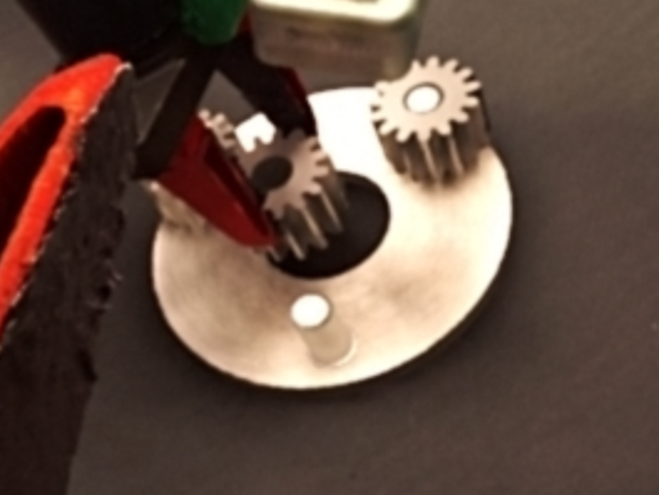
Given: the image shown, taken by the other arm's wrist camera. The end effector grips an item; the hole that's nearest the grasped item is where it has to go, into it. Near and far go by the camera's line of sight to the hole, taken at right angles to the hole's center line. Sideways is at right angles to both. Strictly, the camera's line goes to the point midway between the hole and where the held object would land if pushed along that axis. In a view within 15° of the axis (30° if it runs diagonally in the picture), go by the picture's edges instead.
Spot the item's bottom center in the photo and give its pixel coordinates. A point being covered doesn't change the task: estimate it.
(294, 213)

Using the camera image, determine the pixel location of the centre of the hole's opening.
(324, 222)

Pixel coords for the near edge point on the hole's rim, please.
(350, 270)

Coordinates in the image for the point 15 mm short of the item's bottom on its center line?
(281, 190)

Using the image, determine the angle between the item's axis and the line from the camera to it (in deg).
39.8

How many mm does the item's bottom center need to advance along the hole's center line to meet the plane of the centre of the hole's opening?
7.8 mm

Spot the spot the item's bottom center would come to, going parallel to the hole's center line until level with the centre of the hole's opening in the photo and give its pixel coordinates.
(300, 225)

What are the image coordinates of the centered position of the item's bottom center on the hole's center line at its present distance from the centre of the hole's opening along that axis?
(318, 210)

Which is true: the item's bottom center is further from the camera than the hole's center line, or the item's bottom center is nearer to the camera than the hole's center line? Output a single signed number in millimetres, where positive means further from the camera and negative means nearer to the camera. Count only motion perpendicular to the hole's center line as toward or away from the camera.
3.8
